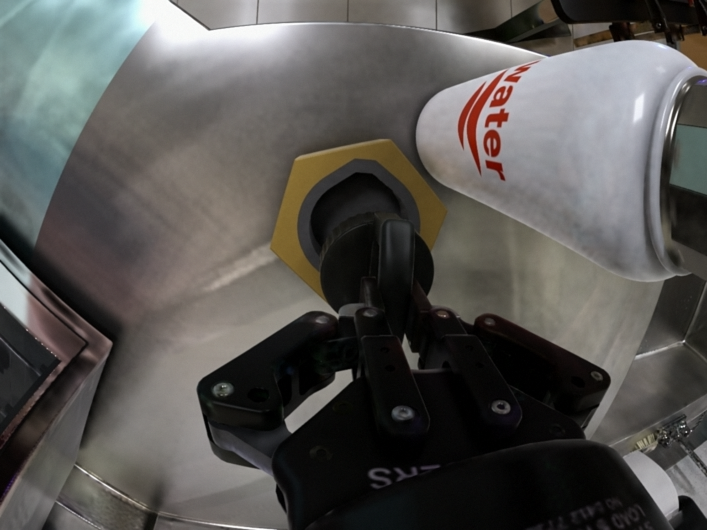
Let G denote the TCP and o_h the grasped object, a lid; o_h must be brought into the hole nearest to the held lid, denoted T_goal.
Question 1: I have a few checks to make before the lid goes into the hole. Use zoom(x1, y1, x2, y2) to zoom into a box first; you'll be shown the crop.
zoom(180, 130, 440, 390)
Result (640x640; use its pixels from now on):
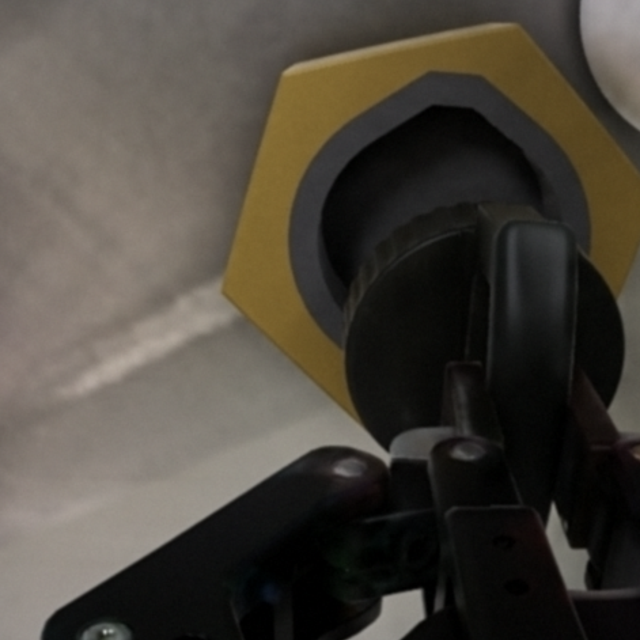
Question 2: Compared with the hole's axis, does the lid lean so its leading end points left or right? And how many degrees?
0°
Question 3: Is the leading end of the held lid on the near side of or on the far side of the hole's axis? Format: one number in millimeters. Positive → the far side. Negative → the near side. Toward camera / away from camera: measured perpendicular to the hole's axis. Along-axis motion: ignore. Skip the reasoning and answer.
+17.2
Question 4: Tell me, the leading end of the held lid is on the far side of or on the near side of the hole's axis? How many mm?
17.2 mm to the far side
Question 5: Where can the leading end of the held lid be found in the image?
[475, 330]
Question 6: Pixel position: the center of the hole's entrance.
[441, 243]
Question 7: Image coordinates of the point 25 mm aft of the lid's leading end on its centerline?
[490, 370]
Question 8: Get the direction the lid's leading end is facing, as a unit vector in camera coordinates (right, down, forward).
[-0.09, -0.37, 0.93]
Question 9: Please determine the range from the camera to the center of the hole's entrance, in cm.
23.4 cm
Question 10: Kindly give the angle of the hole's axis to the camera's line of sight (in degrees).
16
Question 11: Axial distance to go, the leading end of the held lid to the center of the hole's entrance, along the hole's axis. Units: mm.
27.2 mm
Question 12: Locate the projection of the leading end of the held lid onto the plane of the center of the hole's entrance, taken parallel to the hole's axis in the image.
[463, 296]
